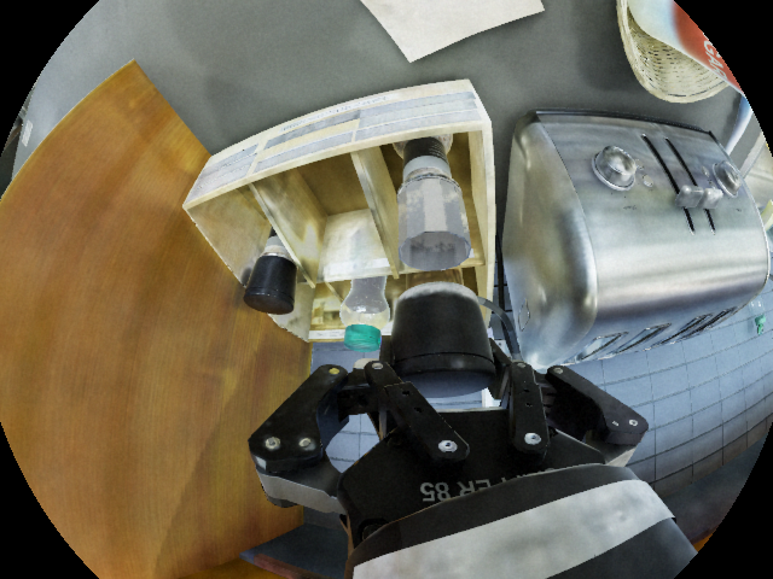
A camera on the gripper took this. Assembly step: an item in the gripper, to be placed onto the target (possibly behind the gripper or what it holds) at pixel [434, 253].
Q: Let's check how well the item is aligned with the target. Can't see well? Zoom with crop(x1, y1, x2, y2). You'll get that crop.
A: crop(280, 160, 570, 450)
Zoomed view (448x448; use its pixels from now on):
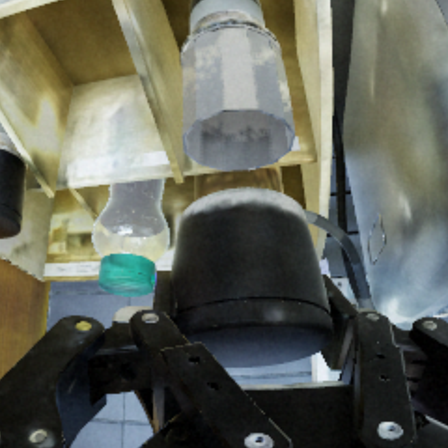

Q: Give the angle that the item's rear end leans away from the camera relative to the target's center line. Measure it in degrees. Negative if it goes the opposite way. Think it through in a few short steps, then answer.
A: If it were straight, the item would be seen about 67° from end-on
It's seen about 59° from end-on
Its rear end leans 67 - 59 = 8° towards the camera, so its leading end points away from the camera
So: -8
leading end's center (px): [242, 223]
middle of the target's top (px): [238, 143]
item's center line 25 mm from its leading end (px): [245, 281]
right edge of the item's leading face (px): [304, 219]
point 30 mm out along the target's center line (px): [242, 206]
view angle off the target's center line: 57°
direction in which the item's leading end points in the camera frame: [0.05, -0.83, 0.56]
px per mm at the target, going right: 2.3
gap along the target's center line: 36.3 mm
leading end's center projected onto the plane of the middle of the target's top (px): [237, 146]
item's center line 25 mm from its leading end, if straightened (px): [244, 284]
